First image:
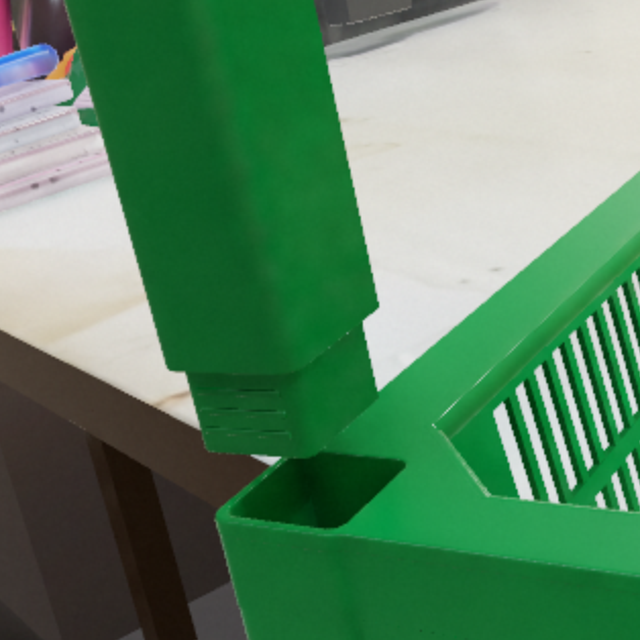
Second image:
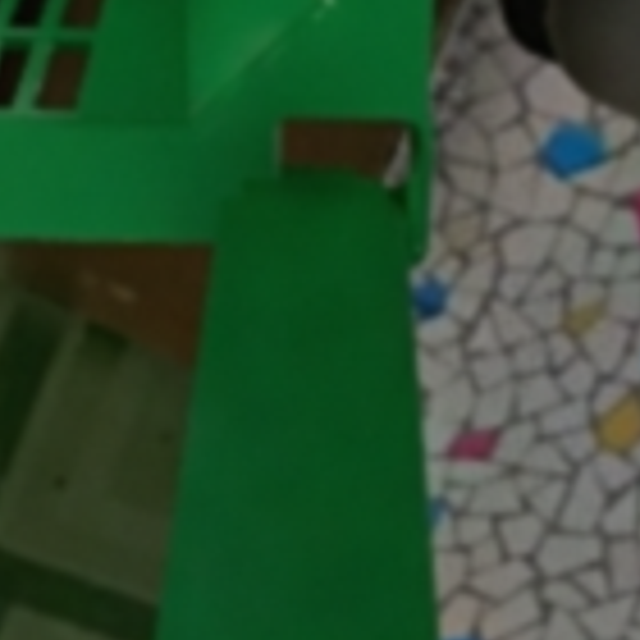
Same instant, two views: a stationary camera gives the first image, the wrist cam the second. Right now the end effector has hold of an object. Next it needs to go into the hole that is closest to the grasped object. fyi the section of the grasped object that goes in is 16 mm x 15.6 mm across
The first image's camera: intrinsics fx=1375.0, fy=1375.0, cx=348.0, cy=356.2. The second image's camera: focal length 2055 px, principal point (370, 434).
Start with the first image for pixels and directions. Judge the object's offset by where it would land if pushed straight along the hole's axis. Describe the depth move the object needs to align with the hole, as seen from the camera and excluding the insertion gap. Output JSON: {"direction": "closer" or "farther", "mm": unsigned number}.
{"direction": "closer", "mm": 5.4}
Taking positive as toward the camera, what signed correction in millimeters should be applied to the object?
+5.4 mm
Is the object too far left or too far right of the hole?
left
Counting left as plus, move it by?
-1.4 mm
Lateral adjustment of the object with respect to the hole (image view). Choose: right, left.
Right
